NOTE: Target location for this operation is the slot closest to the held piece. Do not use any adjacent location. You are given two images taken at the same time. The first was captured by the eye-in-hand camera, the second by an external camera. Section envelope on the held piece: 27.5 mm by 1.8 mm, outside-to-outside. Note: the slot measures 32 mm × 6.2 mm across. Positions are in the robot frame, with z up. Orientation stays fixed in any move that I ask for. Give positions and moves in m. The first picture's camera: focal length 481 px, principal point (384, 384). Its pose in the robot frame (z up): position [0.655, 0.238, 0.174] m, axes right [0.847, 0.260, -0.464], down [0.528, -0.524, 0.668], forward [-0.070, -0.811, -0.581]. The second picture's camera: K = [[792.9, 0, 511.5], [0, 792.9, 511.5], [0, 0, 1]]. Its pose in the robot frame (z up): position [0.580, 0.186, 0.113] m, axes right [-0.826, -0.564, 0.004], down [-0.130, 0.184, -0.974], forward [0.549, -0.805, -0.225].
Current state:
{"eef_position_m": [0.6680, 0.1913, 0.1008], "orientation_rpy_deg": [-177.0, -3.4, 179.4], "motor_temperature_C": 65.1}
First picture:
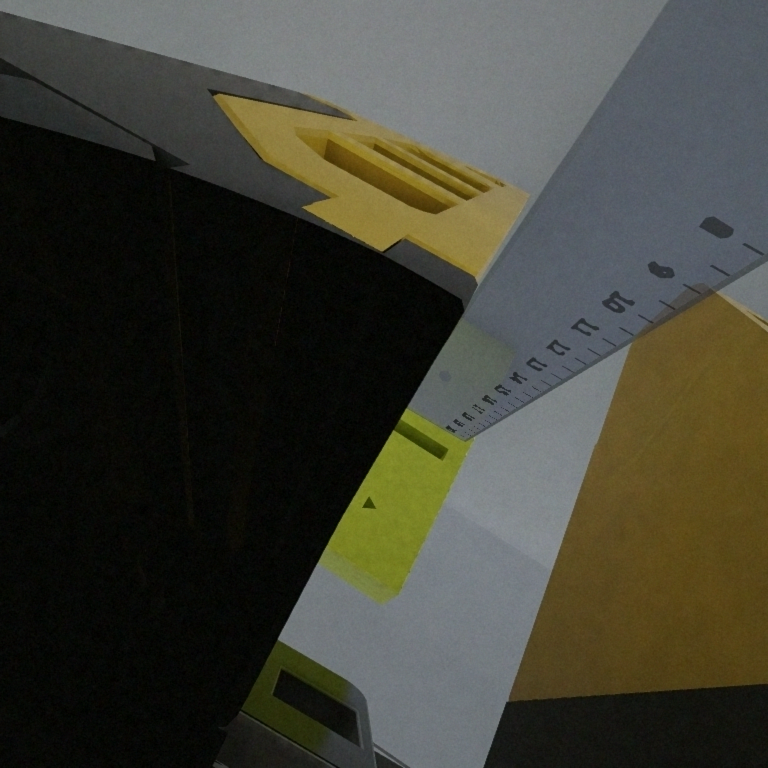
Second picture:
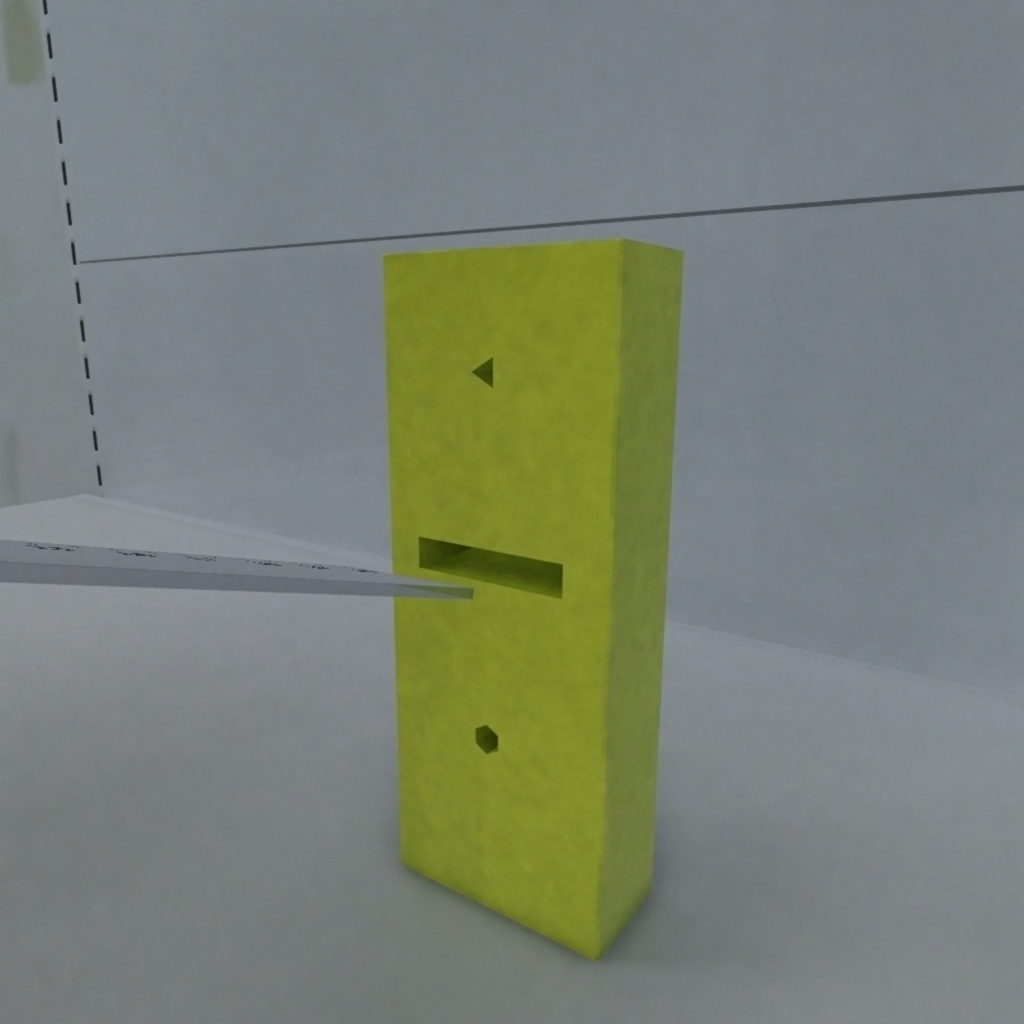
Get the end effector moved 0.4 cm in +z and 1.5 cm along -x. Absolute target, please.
[0.6530, 0.1913, 0.1048]

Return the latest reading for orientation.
[-177.0, -3.4, 179.4]

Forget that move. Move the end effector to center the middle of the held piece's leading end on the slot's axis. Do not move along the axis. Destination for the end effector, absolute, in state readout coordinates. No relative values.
[0.6637, 0.1913, 0.1005]
